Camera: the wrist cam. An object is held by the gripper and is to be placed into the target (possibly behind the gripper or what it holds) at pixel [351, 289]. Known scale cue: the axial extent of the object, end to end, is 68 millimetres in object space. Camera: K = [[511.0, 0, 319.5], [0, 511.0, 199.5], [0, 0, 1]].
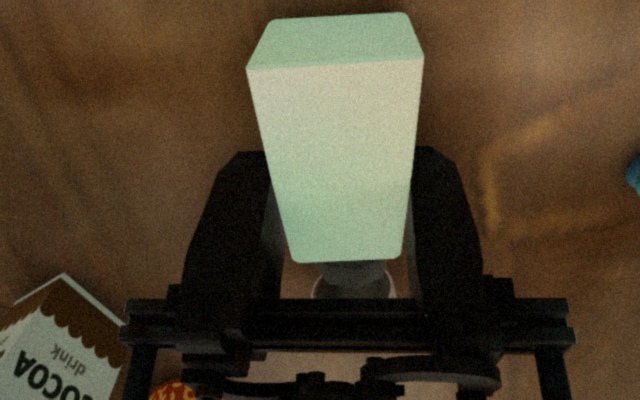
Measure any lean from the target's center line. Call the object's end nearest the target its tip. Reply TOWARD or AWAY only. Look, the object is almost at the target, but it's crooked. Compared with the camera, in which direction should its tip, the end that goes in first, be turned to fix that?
AWAY

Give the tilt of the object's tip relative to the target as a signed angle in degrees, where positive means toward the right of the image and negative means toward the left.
-10°

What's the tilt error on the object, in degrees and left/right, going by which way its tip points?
10° left

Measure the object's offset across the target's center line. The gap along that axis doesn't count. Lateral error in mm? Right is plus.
2.4 mm

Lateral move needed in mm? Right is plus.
-2.4 mm

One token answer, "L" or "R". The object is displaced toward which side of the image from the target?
R

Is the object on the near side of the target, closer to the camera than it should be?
Yes
